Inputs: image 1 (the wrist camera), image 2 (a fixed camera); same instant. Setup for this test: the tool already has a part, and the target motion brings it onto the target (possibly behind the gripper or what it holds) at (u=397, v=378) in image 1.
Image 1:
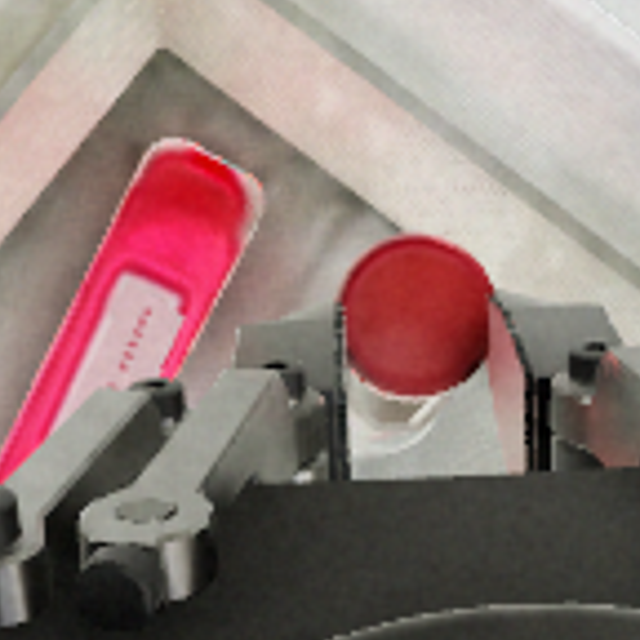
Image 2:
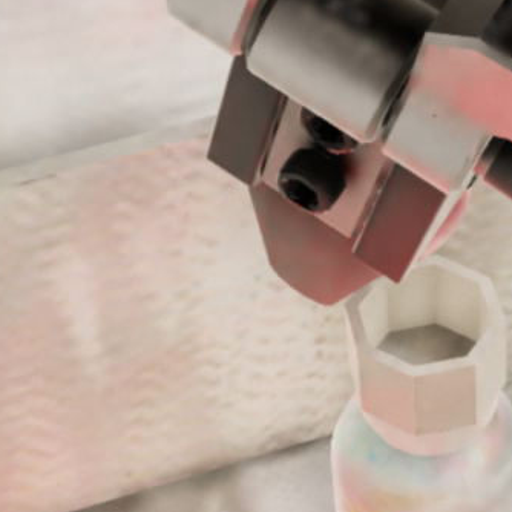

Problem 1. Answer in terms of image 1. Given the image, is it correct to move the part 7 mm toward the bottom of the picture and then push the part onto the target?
Not yet. Swing the part's rear end 8° to the right, pivoting on its leading end. Then make that move, and slide it straight on.
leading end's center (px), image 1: (413, 323)
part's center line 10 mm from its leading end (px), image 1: (415, 316)
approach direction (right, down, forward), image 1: [-0.09, 0.21, 0.97]
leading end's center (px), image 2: (364, 194)
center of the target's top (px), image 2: (425, 313)
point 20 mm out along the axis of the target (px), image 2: (421, 180)
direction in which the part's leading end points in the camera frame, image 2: [0.16, 0.71, 0.68]
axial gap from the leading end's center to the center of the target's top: 14 mm
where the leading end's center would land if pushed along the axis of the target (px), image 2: (369, 285)
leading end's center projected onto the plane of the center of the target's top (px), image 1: (398, 329)

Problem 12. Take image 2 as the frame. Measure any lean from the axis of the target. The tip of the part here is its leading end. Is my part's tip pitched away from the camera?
Yes.

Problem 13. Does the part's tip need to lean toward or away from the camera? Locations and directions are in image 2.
It needs to lean toward the camera.

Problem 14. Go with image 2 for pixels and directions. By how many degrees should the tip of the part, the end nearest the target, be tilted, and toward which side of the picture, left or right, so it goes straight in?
5° to the left

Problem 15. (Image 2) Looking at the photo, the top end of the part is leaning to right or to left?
left
